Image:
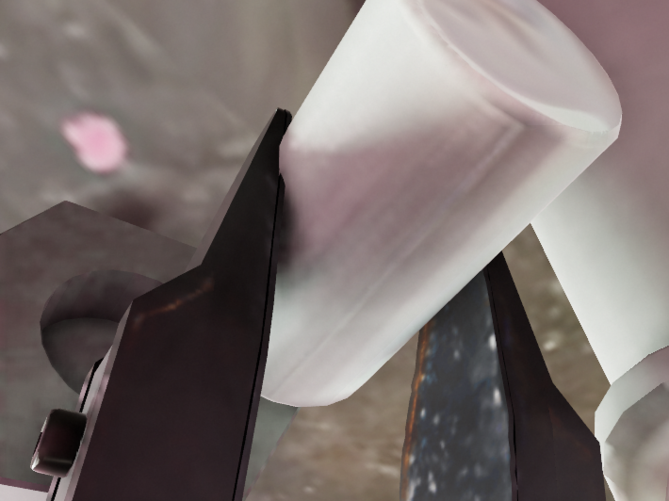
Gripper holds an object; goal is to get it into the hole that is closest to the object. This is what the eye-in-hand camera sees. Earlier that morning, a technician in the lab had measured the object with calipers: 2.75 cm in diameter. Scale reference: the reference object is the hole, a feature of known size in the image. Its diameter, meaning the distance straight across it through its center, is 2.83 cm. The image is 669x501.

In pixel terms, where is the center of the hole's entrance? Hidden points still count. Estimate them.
(138, 340)
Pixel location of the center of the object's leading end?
(285, 321)
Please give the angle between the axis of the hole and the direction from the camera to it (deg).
45°
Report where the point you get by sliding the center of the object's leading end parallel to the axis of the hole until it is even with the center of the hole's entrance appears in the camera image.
(225, 397)
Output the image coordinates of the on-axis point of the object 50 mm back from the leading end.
(504, 48)
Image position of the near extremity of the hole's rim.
(86, 401)
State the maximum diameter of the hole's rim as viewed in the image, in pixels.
195 px
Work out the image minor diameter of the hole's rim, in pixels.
140 px
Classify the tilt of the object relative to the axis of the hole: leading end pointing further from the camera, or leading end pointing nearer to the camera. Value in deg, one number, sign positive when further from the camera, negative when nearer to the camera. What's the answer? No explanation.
10
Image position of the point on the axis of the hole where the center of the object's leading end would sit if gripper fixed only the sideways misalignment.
(192, 258)
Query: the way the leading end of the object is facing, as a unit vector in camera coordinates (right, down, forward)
[-0.50, 0.61, 0.61]
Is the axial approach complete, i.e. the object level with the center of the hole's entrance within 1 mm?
No
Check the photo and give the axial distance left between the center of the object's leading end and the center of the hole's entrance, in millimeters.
18.3 mm
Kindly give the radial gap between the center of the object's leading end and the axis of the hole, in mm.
15.7 mm
